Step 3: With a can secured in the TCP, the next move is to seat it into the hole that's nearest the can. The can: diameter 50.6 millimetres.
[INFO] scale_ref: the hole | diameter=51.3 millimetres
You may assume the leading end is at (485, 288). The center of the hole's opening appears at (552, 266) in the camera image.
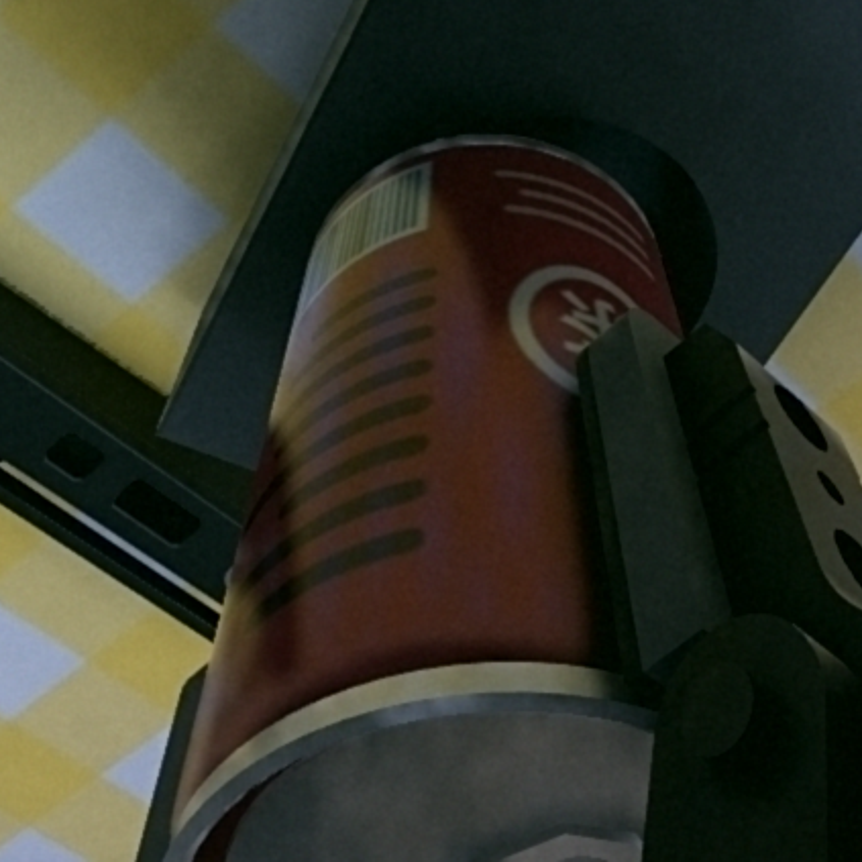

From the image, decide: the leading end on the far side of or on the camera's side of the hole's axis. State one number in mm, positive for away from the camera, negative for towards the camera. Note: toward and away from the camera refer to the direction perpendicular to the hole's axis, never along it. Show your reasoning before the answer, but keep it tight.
Leading end at (485, 288), hole at (552, 266)
Gap along the axis ≈ 12.4 mm
Pushed straight in, it lands at (485, 242)
Its miss has a component of 28.9 px towards the camera
Scale that way ≈ 5.55 px/mm
Offset = 28.9 / 5.55 = 5.2 mm
Final answer: -5.2
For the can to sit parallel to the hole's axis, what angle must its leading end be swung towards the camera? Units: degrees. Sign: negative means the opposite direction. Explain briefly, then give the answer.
Leading end at (485, 288)
50 mm back along its center line: (491, 561)
If it were straight, that would be at (489, 564)
The difference has a component of 2.7 px towards the camera
At about 7.33 px/mm, that's 2.7 / 7.33 = 0.4 mm
Its back end leans asin(0.4 / 50) = 0° that way
Final answer: 0
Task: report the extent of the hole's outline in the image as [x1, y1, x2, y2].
[386, 116, 717, 400]
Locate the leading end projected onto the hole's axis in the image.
(558, 313)
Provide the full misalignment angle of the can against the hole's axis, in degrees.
1
